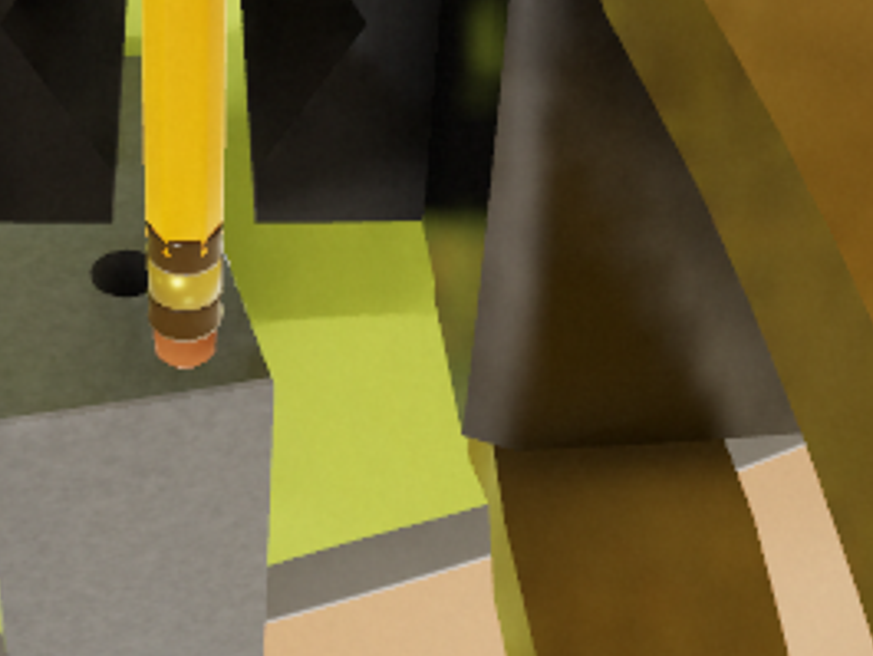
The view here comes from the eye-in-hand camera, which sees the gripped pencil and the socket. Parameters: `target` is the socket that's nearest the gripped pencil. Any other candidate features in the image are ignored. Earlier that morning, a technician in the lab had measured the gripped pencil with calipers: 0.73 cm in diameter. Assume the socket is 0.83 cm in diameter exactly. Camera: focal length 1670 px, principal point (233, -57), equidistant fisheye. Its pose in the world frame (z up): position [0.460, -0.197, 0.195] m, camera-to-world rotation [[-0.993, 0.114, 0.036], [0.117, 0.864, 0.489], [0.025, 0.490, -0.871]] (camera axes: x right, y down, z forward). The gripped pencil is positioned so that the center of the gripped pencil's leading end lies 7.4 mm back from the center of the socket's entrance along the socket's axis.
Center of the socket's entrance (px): (126, 273)
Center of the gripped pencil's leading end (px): (185, 355)
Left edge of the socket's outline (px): (89, 273)
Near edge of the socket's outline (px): (126, 297)
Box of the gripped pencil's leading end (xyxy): [155, 334, 215, 376]
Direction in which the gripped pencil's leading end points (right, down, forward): [-0.01, 0.87, 0.50]
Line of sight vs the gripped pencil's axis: 46°
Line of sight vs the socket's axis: 49°
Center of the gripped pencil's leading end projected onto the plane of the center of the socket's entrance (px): (185, 406)
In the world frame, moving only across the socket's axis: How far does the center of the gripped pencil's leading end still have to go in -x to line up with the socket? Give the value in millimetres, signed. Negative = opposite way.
-6.6
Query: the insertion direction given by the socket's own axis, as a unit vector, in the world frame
[0.13, 0.99, 0.00]
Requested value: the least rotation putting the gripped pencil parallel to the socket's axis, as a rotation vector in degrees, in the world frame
[1, 0, 0]
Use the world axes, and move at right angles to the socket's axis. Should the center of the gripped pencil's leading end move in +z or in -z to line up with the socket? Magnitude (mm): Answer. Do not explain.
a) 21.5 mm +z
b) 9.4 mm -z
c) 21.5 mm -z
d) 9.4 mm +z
c
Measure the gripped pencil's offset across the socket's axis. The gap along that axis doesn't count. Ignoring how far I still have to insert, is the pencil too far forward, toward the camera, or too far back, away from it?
It's too far forward.
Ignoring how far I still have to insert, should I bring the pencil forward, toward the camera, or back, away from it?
I should bring it back.
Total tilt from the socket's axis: 1°
